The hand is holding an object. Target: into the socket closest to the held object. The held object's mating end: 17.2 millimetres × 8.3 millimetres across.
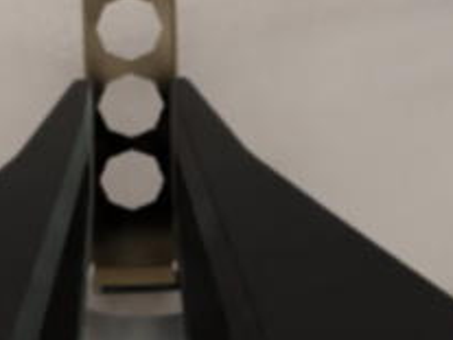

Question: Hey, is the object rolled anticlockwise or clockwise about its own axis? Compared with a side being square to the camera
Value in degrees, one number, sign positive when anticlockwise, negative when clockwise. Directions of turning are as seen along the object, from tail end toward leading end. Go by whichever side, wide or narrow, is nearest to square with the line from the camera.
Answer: 1
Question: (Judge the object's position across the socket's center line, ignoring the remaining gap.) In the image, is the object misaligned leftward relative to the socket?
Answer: Yes
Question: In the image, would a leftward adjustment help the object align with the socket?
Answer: No
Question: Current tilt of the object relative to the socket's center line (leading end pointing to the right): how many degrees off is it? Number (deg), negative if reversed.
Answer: -1
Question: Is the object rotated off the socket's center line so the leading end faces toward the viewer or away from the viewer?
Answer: Away
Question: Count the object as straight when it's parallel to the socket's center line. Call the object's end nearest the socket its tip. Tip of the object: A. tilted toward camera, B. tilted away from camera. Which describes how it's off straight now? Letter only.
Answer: B
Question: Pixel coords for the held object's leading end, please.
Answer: [134, 275]
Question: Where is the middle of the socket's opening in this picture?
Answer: [148, 281]
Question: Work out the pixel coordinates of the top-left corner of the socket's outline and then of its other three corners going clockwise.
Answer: [99, 273], [195, 269], [202, 288], [97, 293]
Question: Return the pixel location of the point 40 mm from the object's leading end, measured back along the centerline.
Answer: [130, 79]
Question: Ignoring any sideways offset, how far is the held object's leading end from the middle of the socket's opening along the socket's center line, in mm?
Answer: 3 mm
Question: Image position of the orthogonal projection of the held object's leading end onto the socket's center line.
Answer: [148, 267]
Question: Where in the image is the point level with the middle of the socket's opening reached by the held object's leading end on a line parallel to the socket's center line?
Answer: [134, 289]
